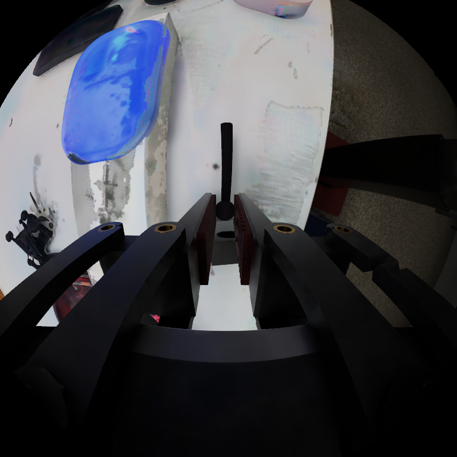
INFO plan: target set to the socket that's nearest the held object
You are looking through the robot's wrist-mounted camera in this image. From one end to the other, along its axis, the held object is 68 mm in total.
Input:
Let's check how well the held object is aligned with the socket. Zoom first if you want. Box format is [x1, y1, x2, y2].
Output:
[160, 140, 300, 280]
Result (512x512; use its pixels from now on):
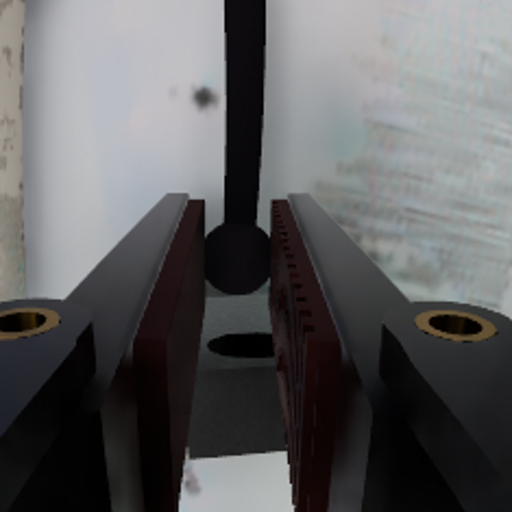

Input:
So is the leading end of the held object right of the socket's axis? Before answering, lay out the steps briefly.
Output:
Leading end at (237, 295), socket at (256, 344)
Gap along the axis ≈ 9.5 mm
Pushed straight in, it lands at (238, 341)
Its miss has a component of 17.8 px left
Scale that way ≈ 5.14 px/mm
Offset = 17.8 / 5.14 = 3.5 mm
=> No
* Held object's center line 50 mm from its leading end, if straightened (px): (234, 31)
